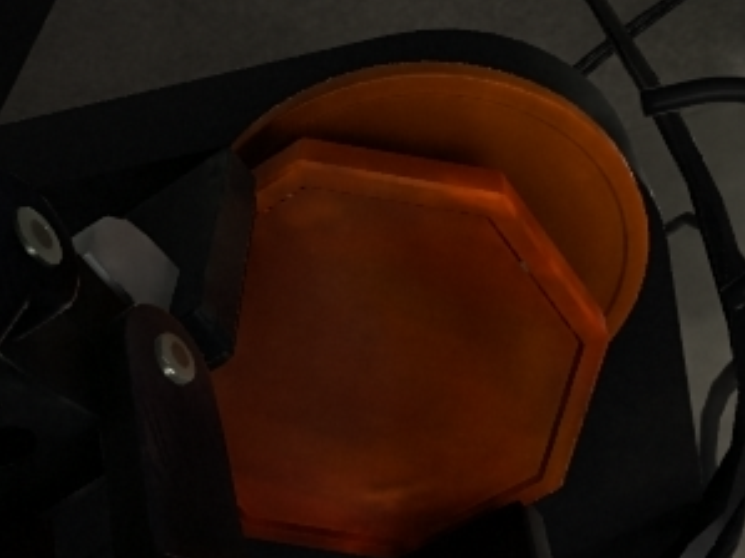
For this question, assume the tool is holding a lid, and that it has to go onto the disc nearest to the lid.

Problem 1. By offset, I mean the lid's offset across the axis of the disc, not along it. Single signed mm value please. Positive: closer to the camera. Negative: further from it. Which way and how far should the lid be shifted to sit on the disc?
6.3
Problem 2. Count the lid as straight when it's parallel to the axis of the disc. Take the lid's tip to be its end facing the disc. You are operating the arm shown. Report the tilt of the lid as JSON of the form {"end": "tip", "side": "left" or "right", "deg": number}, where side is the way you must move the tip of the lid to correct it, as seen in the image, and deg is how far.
{"end": "tip", "side": "left", "deg": 3}
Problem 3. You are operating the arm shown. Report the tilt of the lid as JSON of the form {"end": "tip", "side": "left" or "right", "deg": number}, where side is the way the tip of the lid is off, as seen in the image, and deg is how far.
{"end": "tip", "side": "right", "deg": 3}
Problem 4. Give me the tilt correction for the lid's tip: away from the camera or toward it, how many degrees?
Toward the camera, 7°
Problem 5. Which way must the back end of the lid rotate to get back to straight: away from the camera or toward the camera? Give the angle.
Away from the camera, 7°
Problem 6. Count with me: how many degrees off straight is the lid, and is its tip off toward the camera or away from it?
7 degrees, away from the camera.
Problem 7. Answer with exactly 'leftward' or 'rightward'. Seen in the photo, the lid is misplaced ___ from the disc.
leftward
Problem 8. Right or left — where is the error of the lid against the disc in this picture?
Left
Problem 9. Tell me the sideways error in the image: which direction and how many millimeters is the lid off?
Left, 9.0 mm
